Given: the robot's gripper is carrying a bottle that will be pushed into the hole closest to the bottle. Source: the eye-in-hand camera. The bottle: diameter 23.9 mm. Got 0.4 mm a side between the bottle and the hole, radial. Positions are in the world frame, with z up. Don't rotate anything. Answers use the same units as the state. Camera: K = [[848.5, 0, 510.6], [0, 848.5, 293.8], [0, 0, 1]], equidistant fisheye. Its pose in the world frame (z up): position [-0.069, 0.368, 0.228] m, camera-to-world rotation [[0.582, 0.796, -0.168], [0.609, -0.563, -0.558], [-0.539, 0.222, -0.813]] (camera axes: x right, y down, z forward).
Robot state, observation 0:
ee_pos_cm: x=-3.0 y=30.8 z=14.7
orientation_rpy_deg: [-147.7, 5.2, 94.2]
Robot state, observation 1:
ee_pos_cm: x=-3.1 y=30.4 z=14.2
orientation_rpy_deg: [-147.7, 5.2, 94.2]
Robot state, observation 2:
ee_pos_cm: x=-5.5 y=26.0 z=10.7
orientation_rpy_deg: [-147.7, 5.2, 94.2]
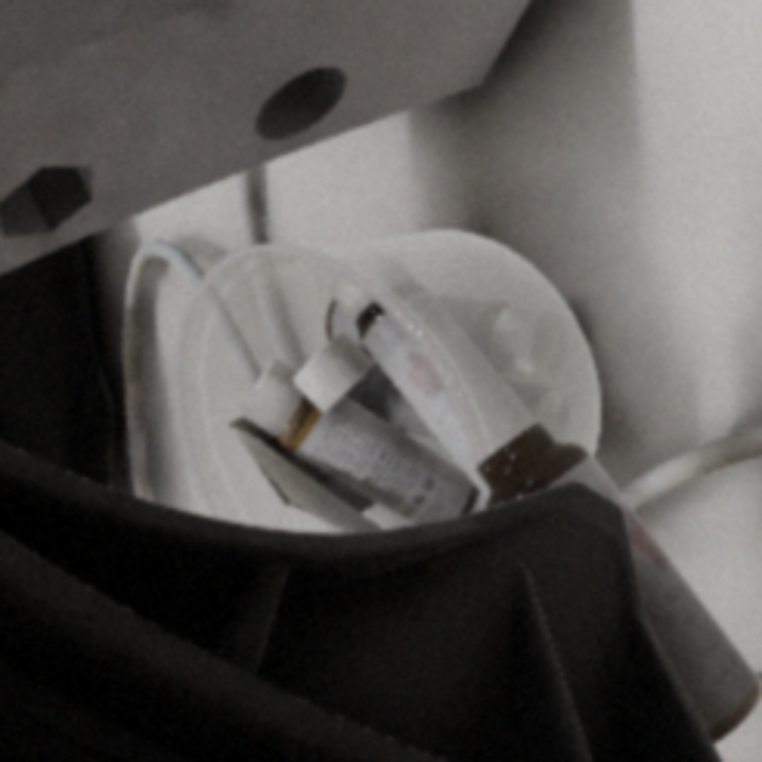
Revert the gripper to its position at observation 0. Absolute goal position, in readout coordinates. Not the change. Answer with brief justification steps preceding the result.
Now at x=-5.5 y=26.0 z=10.7
Move by x=2.5 y=4.8 z=4.0
x: -5.5 + 2.5 = -3.0
y: 26.0 + 4.8 = 30.8
z: 10.7 + 4.0 = 14.7
So: x=-3.0 y=30.8 z=14.7
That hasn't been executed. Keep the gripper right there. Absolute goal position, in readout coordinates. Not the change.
x=-5.5 y=26.0 z=10.7
